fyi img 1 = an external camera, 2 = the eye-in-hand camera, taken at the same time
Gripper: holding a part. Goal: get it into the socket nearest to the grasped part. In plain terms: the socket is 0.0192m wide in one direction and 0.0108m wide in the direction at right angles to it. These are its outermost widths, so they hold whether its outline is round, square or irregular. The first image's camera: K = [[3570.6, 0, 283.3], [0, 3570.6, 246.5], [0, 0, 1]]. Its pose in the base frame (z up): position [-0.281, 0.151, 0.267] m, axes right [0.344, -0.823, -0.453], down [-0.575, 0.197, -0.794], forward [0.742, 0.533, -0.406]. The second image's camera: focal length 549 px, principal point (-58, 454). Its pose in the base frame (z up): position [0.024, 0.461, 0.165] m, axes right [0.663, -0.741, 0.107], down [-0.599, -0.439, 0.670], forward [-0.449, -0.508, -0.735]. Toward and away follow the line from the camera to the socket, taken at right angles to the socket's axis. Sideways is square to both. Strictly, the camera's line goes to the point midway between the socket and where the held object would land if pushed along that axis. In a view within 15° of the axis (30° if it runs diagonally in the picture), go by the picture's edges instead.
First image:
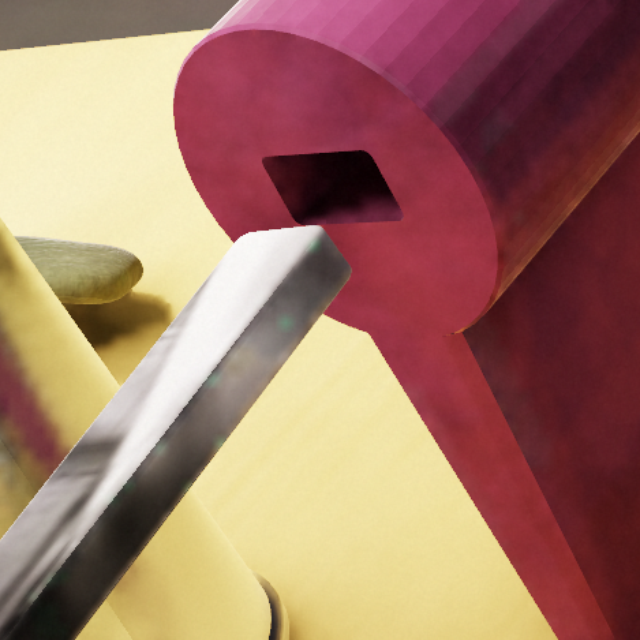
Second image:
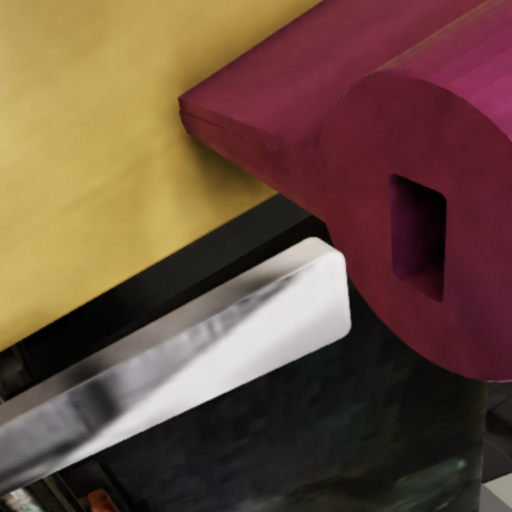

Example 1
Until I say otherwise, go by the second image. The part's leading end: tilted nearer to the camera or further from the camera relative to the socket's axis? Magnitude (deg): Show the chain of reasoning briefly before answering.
If it were straight, the part would be seen about 69° from end-on
It's seen about 72° from end-on
Its rear end leans 72 - 69 = 3° further from the camera, so its leading end points nearer to the camera
Answer: nearer, 3°

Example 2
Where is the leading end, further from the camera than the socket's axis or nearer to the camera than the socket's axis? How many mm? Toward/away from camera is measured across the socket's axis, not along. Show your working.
The second image: leading end at (339, 280), socket at (416, 239)
The first image: leading end at (300, 247), socket at (332, 188)
Let g be the gap along the axis, d the offset away from the second image's camera, and s the offset downward in the second image
s ≈ 0.1 mm
In the second image it looks 10.0 mm out along the axis: 0.9 g + 0.44 d = 10.0
In the first image it looks 2.0 mm across the axis (right is positive): 0.97 d - 0.23 s = 2.0
Solving: g = 10.1 mm, d = 2.1 mm
Answer: further, 2.1 mm

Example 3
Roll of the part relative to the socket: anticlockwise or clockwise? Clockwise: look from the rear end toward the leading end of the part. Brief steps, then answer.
Across its leading end, its midline runs from (330, 239) to (347, 318)
Matched to the socket, that would run from (333, 240) to (344, 316)
So it's rolled about 5° anticlockwise
Answer: anticlockwise

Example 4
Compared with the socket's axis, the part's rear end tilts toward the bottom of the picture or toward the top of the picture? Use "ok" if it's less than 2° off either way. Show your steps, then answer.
Leading end at (339, 280)
50 mm back along its center line: (54, 423)
If it were straight, that would be at (54, 429)
The difference has a component of 5.5 px toward the top of the picture
At about 5.34 px/mm, that's 5.5 / 5.34 = 1.0 mm
Its rear end leans asin(1.0 / 50) = 1° that way, so its leading end points toward the bottom of the picture
Answer: ok
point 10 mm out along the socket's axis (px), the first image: (287, 237)
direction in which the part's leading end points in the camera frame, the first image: [0.51, -0.65, 0.56]
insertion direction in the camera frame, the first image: [0.56, -0.61, 0.57]
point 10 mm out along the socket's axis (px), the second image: (345, 276)
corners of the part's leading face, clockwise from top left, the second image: (317, 230), (345, 248), (361, 329), (334, 307)
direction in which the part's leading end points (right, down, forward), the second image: [0.83, -0.43, -0.35]
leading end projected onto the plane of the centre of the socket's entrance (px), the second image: (409, 244)
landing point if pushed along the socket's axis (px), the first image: (345, 197)
